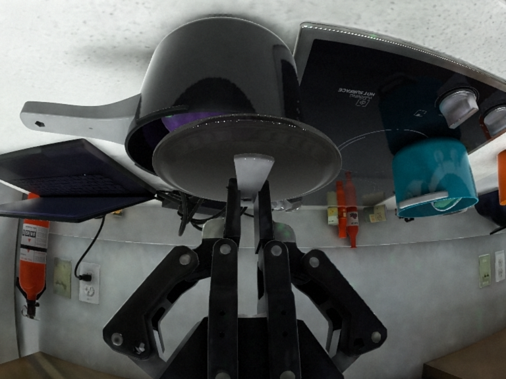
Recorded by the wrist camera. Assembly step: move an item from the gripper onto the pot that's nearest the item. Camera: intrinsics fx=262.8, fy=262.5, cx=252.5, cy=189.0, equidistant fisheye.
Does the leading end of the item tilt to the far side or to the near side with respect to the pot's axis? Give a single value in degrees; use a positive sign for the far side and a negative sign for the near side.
4

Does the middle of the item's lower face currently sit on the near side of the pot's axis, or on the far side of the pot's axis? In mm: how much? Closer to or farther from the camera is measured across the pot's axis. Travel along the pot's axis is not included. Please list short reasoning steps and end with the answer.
Leading end at [246, 167], pot at [215, 160]
Gap along the axis ≈ 4.7 mm
Pushed straight on, it lands at [247, 160]
Its miss has a component of 1.5 px to the near side
Scale that way ≈ 0.62 px/mm
Offset = 1.5 / 0.62 = 2.4 mm
Final answer: 2.4 mm to the near side
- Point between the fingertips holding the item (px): [247, 187]
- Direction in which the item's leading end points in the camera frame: [0.00, -0.94, 0.35]
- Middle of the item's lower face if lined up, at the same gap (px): [215, 167]
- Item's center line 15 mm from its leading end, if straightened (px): [246, 191]
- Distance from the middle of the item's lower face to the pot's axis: 19.6 mm
